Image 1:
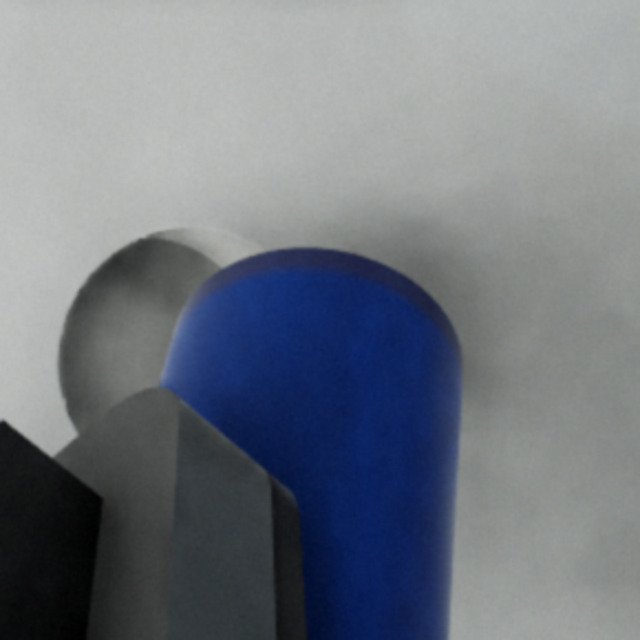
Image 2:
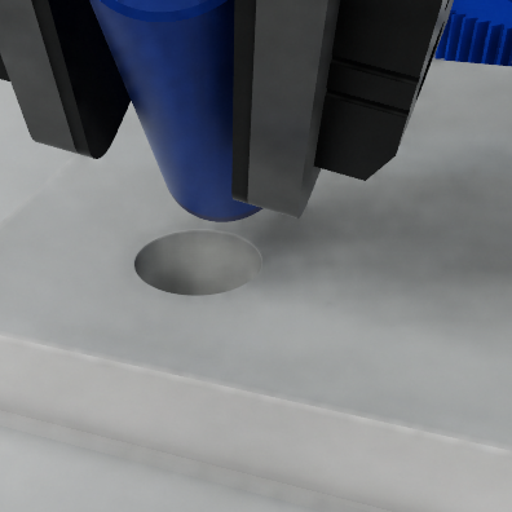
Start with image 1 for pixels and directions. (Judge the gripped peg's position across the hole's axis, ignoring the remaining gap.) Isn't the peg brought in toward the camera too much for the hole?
No

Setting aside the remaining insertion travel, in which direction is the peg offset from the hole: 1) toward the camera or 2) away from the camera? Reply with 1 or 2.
2

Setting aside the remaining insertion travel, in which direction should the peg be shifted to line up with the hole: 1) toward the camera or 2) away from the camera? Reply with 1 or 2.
1

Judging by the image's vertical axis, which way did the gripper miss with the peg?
Up

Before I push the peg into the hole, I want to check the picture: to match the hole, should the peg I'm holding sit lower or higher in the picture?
lower

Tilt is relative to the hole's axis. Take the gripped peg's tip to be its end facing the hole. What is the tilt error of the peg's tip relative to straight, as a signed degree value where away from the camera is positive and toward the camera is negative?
+19°

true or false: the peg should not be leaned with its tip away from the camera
true

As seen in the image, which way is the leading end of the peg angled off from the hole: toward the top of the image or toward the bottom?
top

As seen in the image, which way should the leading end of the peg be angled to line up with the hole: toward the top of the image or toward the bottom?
bottom

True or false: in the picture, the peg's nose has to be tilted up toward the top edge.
False
